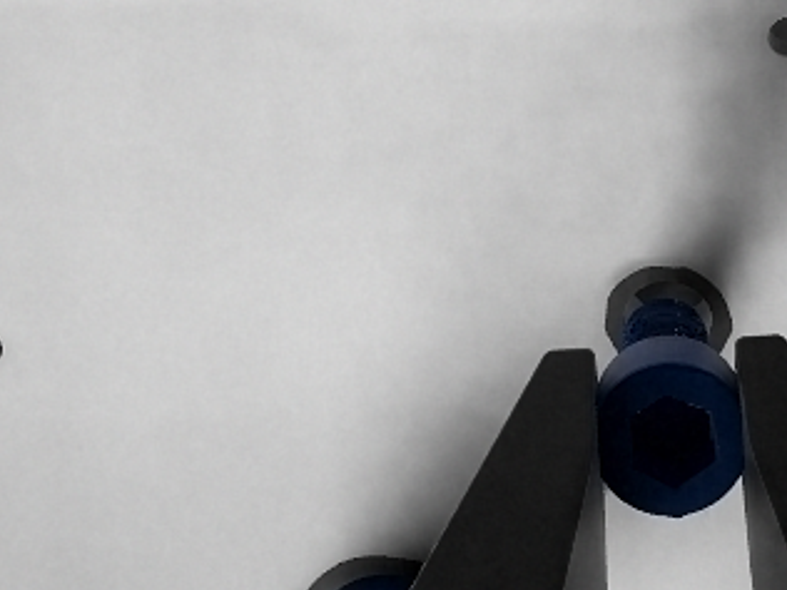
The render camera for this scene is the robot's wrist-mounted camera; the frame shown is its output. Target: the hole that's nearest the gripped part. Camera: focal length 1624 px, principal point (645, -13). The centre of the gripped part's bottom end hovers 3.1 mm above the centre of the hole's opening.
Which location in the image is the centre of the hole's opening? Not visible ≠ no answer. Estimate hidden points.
(667, 321)
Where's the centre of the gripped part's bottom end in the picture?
(664, 338)
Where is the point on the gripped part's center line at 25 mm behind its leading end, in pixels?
(669, 428)
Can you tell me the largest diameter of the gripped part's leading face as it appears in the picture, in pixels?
86 px
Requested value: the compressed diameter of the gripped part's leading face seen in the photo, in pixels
82 px
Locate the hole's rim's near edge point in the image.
(670, 281)
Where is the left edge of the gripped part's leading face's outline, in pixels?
(621, 335)
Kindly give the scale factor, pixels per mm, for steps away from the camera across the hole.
8.9
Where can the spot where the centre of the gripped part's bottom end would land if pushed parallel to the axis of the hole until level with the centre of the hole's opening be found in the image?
(665, 321)
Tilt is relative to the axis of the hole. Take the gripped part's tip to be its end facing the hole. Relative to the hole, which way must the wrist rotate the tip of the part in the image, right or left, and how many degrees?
Right, 2 degrees
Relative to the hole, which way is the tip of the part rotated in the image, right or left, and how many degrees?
Left, 2 degrees
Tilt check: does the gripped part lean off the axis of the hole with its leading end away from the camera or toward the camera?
Away
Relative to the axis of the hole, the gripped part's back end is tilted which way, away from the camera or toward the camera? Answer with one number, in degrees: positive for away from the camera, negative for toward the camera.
-15
